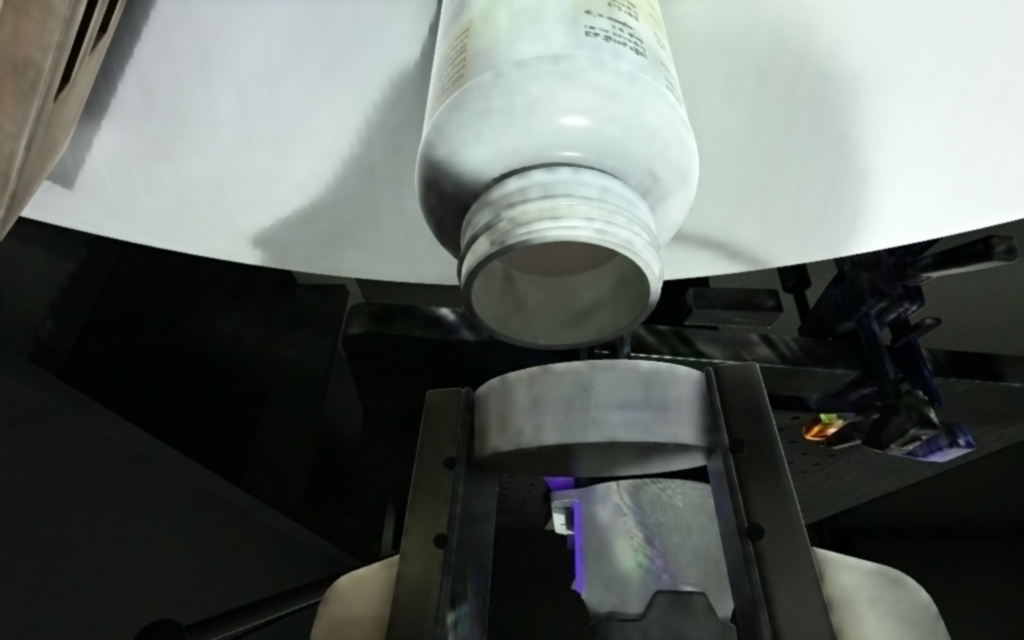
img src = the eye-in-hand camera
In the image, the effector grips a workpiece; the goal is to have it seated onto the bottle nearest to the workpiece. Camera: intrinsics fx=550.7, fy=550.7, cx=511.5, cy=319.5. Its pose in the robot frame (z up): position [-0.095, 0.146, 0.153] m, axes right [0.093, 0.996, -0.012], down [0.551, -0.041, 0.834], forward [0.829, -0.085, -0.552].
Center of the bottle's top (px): (559, 300)
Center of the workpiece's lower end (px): (590, 396)
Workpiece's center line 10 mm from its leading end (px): (595, 456)
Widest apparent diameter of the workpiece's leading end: 241 px
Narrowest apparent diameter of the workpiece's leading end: 61 px
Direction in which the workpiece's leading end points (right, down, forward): [-0.01, -0.92, 0.38]
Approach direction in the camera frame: [0.01, -0.83, 0.55]
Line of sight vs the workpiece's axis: 76°
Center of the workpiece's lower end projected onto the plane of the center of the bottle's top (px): (585, 319)

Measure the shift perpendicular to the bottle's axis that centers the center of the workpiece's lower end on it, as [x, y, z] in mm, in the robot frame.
[-6.3, -4.7, 0.0]

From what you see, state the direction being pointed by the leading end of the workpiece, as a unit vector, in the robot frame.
[-0.19, -0.01, -0.98]

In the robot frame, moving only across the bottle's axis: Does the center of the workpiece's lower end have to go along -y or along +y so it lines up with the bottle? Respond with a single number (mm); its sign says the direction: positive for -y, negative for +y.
4.7

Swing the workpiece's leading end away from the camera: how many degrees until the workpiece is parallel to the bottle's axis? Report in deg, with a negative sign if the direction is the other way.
11

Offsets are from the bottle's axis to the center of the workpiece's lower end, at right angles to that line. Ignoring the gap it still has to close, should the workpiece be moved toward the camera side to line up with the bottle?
Yes

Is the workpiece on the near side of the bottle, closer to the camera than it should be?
No

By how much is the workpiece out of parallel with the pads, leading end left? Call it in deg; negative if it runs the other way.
0

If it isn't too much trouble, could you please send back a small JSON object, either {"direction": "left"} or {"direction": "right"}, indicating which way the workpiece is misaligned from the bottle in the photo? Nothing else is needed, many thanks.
{"direction": "right"}

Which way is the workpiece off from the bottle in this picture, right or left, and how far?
Right, 4.5 mm
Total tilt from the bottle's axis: 11°
